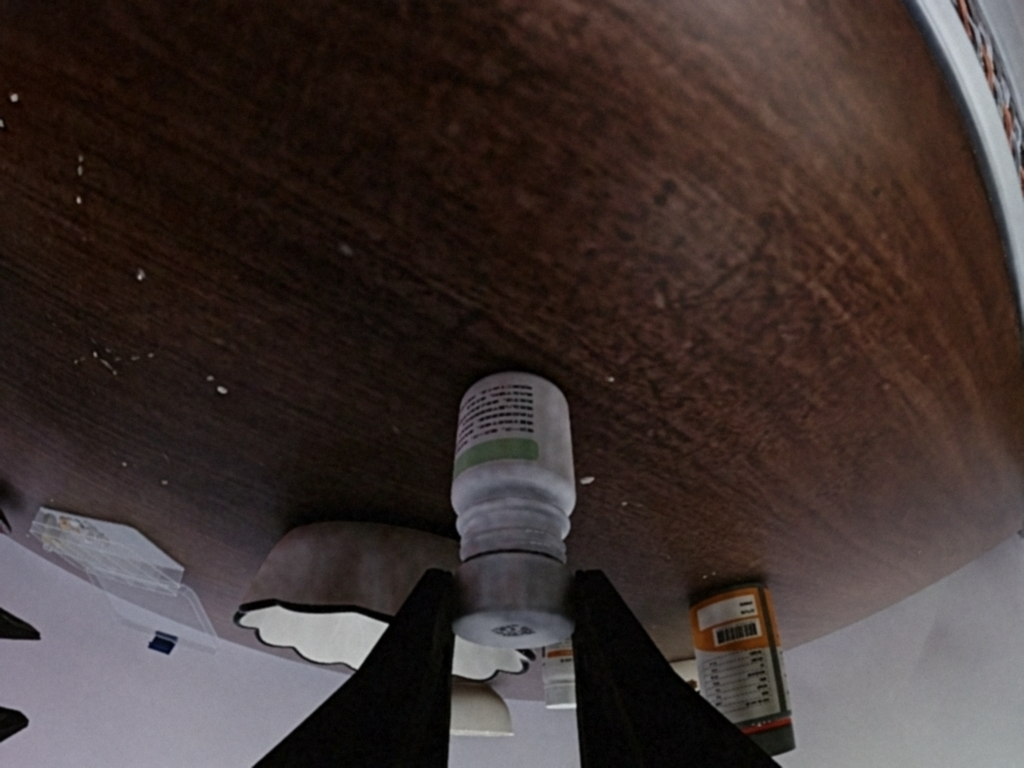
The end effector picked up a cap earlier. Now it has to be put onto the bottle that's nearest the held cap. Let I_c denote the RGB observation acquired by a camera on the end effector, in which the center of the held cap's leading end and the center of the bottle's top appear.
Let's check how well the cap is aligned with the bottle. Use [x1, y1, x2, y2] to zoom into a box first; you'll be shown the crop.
[440, 460, 650, 670]
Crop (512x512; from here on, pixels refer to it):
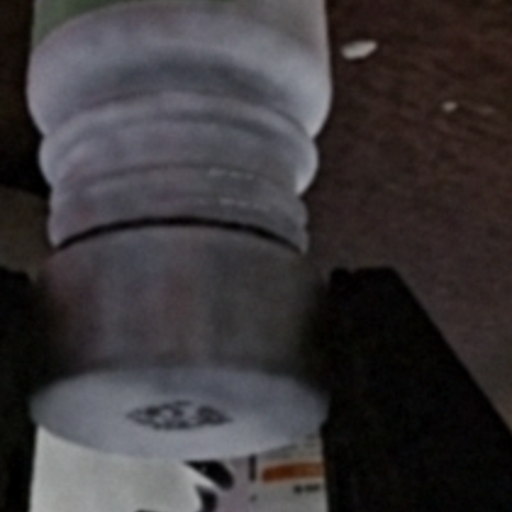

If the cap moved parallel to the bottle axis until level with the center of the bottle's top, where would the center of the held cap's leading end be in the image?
(179, 272)

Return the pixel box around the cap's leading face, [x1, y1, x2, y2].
[31, 224, 326, 349]

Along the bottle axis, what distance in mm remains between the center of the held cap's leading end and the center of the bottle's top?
2 mm

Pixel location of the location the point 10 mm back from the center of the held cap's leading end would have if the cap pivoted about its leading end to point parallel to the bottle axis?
(178, 401)

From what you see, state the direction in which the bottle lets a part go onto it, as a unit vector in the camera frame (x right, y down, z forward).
[0.01, -0.72, 0.70]

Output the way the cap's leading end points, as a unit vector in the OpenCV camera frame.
[0.00, -0.65, 0.76]

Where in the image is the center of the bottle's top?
(177, 274)

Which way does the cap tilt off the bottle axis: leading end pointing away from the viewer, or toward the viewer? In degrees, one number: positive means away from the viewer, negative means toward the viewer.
+5.1

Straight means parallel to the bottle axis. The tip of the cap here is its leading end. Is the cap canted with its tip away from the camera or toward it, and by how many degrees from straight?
Tip away from the camera, 5.1°

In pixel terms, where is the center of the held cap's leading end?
(179, 294)
